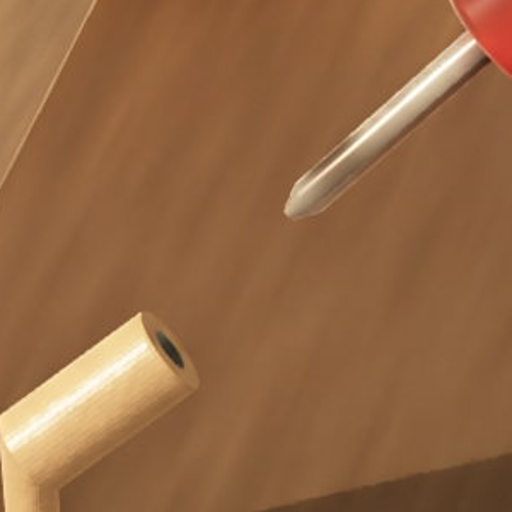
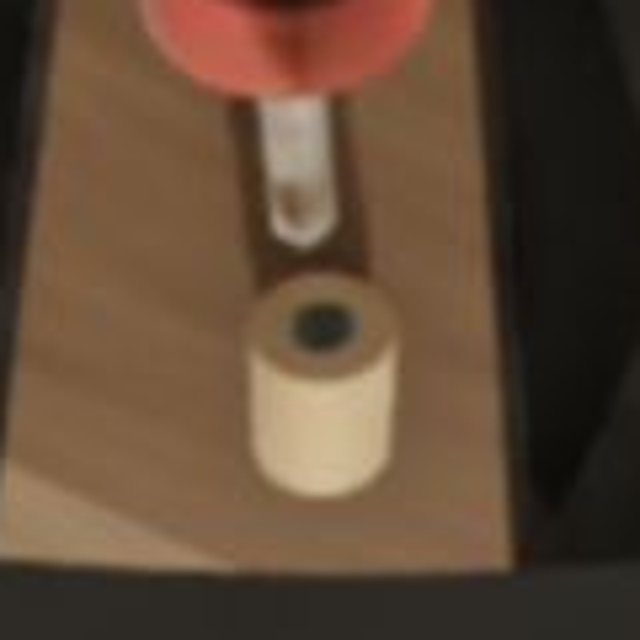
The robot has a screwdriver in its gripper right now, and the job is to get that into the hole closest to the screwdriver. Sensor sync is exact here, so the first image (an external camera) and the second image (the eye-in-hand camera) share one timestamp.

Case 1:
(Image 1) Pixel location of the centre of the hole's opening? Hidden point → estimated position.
(170, 349)
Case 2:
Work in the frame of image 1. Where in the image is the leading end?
(287, 215)
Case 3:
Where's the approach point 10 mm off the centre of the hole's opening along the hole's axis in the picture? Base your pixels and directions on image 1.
(230, 306)
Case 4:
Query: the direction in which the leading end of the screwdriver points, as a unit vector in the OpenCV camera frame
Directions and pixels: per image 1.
[-0.72, 0.62, 0.33]
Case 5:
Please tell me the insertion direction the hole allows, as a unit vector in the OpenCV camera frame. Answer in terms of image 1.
[-0.76, 0.58, 0.29]
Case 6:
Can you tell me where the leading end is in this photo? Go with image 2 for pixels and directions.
(305, 238)
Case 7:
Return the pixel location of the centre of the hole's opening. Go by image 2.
(322, 326)
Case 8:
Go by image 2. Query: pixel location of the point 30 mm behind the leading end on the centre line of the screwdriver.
(300, 33)
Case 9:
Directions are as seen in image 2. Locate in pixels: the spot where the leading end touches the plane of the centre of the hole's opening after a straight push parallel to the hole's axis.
(305, 377)
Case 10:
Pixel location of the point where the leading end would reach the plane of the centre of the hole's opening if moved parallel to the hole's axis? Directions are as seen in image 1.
(143, 321)
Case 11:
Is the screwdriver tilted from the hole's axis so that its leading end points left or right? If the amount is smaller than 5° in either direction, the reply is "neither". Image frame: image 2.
neither
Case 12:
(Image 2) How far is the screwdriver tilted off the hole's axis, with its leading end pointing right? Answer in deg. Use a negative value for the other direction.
1
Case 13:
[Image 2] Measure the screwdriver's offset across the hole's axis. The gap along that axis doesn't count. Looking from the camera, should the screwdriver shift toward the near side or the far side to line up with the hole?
Far side
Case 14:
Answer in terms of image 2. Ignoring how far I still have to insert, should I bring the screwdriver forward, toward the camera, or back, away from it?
I should bring it back.
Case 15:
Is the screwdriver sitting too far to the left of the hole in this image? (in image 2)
Yes
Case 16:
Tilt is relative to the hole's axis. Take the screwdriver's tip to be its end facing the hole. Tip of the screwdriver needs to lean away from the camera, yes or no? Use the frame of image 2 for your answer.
No
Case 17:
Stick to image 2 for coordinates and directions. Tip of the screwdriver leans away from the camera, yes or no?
Yes
